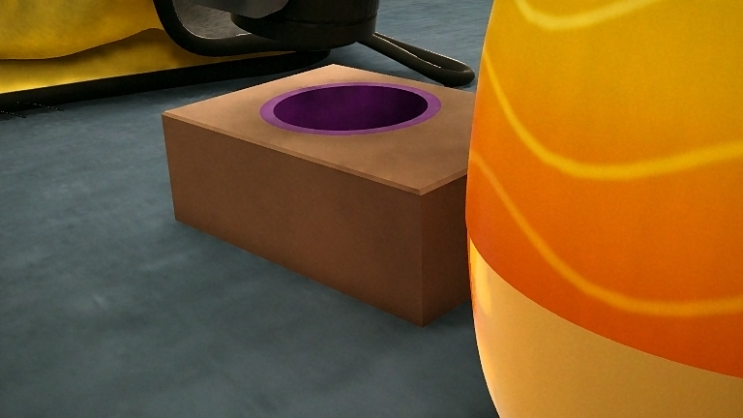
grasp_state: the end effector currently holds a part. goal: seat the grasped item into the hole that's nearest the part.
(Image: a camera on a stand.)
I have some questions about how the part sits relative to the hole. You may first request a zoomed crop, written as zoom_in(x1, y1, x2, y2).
zoom_in(60, 0, 470, 410)
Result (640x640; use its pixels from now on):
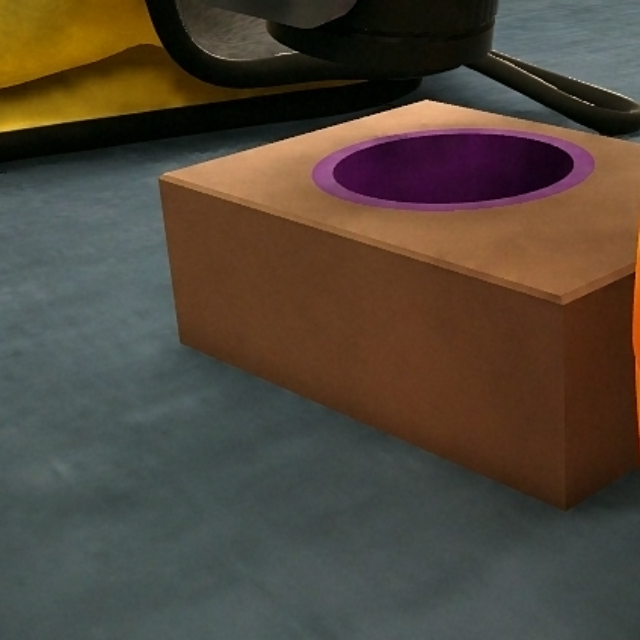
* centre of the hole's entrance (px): (453, 165)
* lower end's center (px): (379, 35)
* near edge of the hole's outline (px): (458, 203)
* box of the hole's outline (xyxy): [333, 133, 574, 203]
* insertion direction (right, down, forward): [0.03, 0.92, 0.40]
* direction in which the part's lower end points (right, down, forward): [-0.11, 0.87, 0.47]
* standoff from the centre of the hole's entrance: 16.1 mm
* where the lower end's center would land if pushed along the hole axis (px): (387, 157)

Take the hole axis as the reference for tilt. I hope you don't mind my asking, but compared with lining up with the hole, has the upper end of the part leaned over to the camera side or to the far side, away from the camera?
Camera side

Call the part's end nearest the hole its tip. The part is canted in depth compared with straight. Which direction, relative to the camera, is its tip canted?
Away from the camera

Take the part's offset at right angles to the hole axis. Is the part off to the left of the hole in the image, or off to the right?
It's off to the left.

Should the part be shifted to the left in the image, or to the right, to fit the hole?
It should be shifted to the right.

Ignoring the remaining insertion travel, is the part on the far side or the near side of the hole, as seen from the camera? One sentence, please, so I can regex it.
It is on the far side.

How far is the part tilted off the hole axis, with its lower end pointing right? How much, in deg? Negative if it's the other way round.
-8
